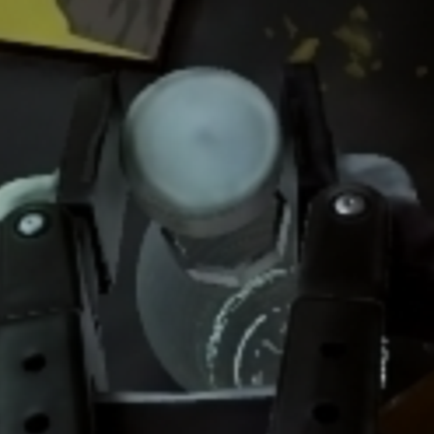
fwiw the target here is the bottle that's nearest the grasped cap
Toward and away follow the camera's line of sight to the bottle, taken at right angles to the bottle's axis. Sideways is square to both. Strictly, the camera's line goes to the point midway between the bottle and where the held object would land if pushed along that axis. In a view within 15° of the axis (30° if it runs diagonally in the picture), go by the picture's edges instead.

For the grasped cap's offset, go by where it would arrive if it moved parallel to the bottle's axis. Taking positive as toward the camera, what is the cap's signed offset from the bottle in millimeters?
-9.9 mm
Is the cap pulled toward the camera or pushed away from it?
pushed
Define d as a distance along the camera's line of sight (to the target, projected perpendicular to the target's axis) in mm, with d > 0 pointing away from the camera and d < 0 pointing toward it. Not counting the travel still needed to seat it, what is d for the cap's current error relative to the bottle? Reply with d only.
9.9
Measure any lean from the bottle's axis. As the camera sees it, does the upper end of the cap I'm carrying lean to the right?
Yes
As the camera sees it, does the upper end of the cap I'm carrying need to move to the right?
No
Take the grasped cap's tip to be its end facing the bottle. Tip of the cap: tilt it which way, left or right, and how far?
5° to the right
